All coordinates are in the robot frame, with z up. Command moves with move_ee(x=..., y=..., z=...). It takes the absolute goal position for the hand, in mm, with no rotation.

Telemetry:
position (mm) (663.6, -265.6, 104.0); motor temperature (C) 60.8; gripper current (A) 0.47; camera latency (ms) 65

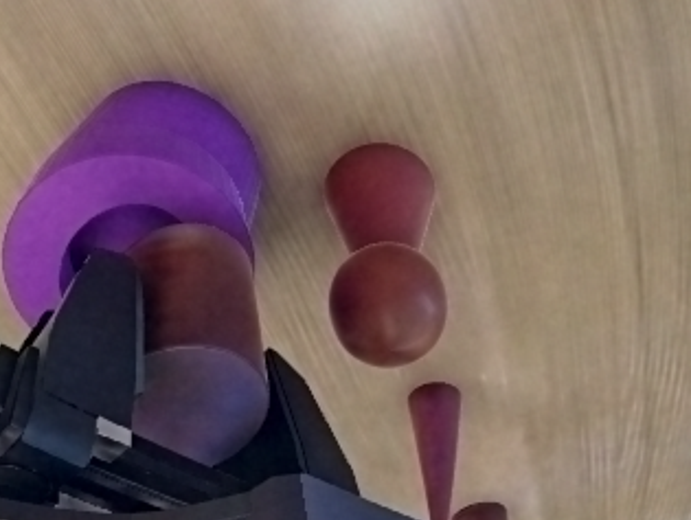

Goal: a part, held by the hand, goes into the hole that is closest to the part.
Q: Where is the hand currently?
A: (663.6, -265.6, 104.0)
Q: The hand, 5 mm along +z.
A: move_ee(x=663.6, y=-265.6, z=109.0)
